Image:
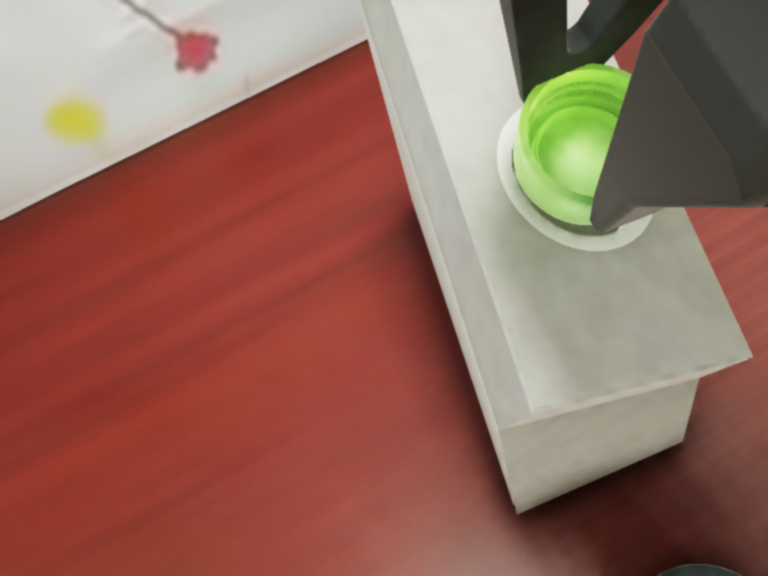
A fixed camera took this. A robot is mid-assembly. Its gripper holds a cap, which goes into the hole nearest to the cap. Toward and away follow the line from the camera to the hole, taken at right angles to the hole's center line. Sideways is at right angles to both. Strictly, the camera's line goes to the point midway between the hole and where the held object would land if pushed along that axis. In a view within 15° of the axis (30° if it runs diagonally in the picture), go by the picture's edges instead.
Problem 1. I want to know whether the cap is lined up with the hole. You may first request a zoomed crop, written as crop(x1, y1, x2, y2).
crop(470, 60, 720, 310)
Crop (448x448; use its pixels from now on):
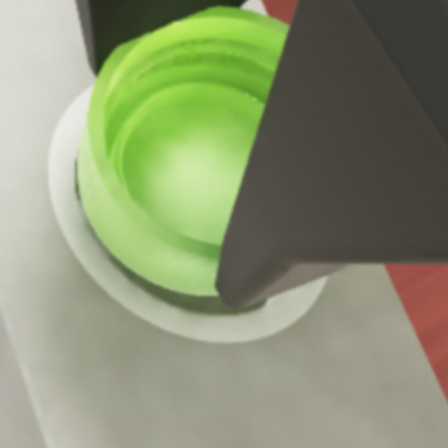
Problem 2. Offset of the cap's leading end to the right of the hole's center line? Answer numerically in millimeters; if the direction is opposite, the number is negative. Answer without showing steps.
-0.9
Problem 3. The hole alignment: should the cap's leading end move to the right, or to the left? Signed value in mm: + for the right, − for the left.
0.9
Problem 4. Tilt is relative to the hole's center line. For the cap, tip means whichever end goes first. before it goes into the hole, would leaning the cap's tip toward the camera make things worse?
no
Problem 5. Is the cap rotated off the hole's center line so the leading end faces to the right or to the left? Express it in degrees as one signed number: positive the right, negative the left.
6
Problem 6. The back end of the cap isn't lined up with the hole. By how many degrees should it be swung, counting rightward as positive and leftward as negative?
+6°
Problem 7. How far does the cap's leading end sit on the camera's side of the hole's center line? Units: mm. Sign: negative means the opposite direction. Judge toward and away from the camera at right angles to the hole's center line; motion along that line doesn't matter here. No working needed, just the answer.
1.4
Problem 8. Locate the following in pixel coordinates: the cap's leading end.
(198, 182)
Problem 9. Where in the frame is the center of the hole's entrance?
(192, 199)
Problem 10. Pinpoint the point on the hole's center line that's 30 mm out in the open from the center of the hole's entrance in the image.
(329, 41)
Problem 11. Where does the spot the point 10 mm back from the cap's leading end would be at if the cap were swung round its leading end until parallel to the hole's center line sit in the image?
(239, 133)
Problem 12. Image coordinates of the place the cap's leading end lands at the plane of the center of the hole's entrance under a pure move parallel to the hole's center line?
(181, 201)
